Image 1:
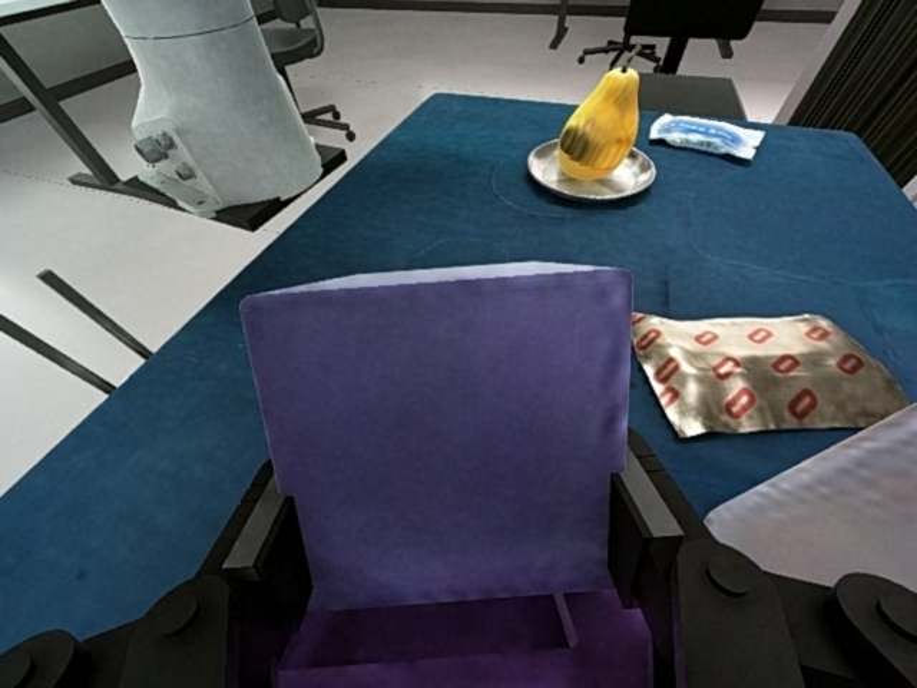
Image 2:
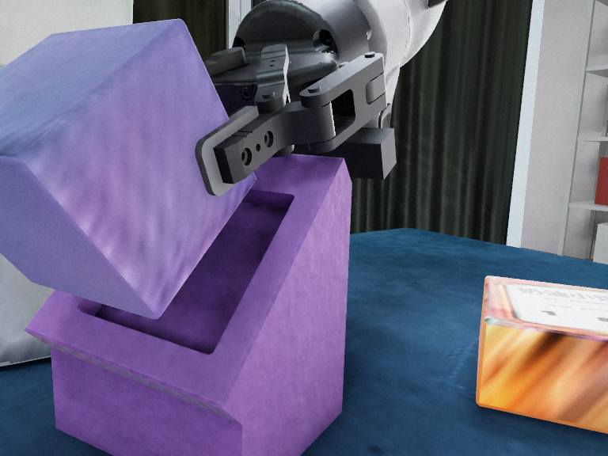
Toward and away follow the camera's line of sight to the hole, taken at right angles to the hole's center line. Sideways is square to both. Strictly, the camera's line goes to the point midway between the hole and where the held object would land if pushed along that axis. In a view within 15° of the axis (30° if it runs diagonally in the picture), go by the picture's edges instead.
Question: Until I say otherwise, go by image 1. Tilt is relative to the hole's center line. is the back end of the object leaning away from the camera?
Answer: no

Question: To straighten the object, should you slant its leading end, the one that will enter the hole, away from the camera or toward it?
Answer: toward

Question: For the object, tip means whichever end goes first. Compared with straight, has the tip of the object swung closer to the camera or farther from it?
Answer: farther

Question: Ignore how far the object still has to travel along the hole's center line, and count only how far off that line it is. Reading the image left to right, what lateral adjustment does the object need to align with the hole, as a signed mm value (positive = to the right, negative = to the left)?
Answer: -11.6 mm
